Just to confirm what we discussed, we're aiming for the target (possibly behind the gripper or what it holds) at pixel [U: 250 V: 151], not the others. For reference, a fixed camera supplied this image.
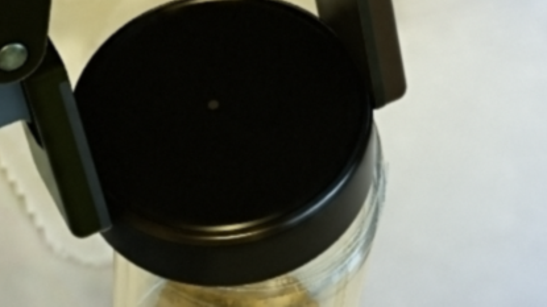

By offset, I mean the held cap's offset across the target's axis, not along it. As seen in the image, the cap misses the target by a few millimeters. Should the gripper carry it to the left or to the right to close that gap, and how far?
To the right, 4 mm
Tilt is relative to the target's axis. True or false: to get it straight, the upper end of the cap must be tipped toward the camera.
True
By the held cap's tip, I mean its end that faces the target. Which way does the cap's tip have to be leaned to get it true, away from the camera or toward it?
Away
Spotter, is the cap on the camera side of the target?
Yes
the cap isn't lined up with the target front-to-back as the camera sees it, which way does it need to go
back, away from the camera
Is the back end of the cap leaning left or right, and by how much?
Left, 6°
